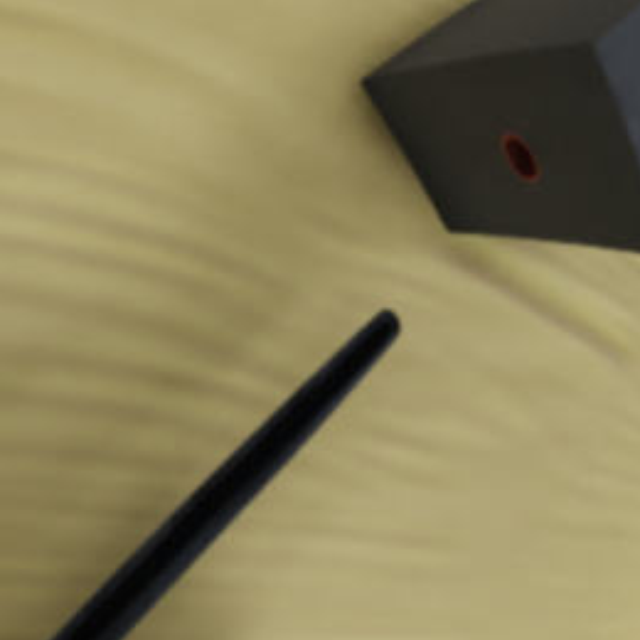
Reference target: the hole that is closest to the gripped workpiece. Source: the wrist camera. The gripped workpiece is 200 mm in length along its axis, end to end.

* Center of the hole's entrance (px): (520, 157)
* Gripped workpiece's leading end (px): (395, 317)
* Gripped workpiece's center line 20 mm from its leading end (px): (298, 416)
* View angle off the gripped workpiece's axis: 60°
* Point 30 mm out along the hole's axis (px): (404, 271)
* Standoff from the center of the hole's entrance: 34.5 mm
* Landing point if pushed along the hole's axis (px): (528, 182)
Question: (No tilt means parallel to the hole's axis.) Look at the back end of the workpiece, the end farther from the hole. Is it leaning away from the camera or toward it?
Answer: Toward it
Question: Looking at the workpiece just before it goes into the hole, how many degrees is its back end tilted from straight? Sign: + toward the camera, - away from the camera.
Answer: +4°
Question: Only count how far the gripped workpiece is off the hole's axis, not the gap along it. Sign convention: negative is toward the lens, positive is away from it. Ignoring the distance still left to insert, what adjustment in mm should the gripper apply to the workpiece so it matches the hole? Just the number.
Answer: -2.9
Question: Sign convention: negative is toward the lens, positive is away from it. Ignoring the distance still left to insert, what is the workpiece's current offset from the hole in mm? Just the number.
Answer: 2.9
